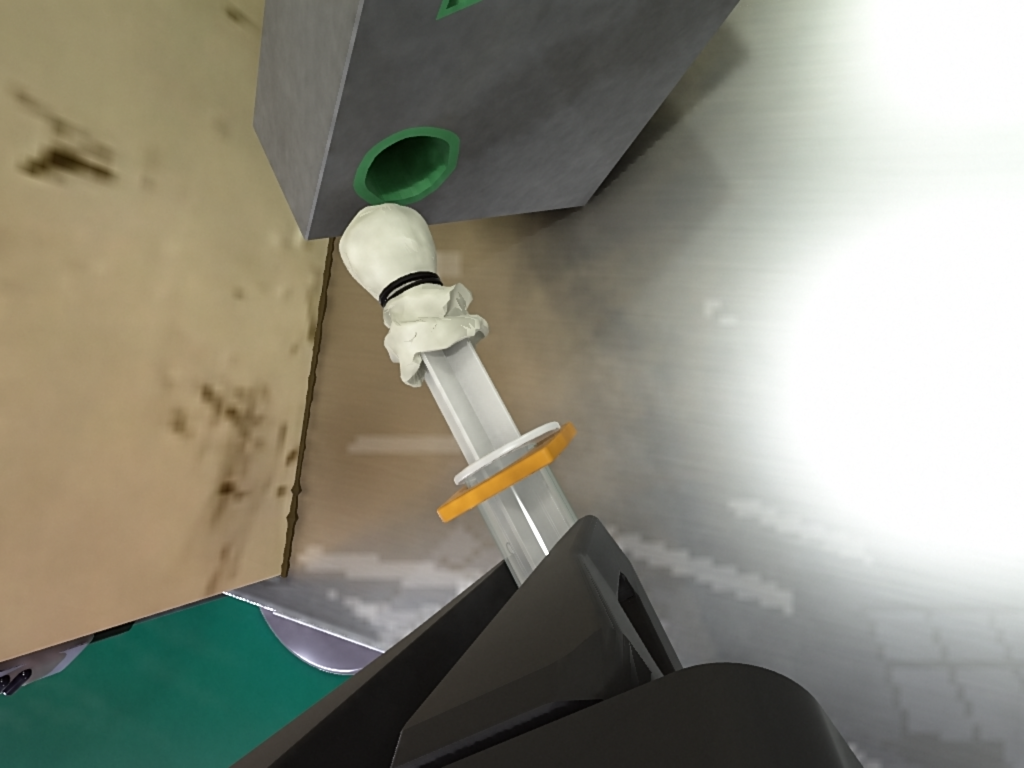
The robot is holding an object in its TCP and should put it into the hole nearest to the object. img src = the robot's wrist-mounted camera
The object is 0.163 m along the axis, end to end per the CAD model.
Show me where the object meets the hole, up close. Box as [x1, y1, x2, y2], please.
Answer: [190, 70, 620, 500]
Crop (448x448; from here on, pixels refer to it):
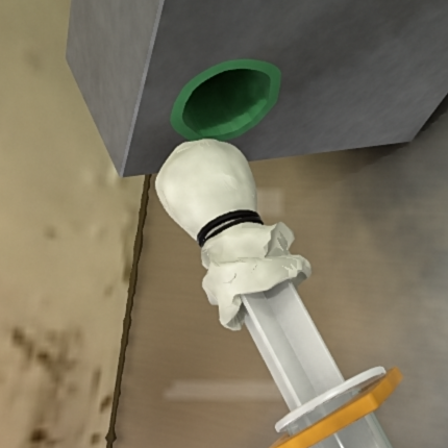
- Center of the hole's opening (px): [228, 103]
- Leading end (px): [190, 153]
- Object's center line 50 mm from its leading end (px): [300, 360]
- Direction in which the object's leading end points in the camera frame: [-0.47, -0.86, 0.19]
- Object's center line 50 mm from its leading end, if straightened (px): [293, 361]
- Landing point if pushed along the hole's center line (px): [178, 127]
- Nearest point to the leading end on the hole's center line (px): [241, 128]

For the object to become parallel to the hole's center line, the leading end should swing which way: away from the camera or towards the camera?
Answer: Away

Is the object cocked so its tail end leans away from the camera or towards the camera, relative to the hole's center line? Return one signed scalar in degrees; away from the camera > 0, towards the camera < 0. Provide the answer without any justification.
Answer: +3

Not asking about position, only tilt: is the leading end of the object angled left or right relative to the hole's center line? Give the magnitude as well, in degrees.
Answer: Left, 1°
